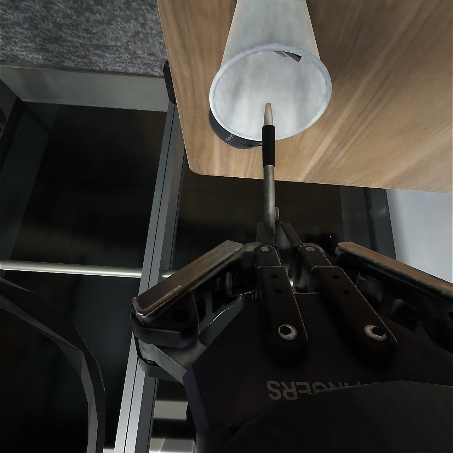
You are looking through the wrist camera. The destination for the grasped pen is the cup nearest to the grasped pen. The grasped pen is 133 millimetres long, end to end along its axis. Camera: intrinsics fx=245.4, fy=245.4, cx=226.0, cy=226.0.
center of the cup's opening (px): x=267, y=104
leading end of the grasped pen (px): x=268, y=104
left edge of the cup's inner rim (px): x=214, y=108
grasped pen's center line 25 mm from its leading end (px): x=268, y=136
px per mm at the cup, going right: 1.3
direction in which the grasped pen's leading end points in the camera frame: [0.01, -0.99, 0.12]
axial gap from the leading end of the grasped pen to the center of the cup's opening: 1.1 mm
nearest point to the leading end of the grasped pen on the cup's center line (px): x=267, y=105
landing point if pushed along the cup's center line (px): x=268, y=103
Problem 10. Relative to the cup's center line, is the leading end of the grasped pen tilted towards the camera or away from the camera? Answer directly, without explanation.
towards
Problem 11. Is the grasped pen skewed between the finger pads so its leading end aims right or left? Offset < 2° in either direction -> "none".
none
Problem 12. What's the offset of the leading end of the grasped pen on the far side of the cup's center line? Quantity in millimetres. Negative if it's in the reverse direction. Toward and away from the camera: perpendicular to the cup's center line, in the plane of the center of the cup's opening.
-1.4
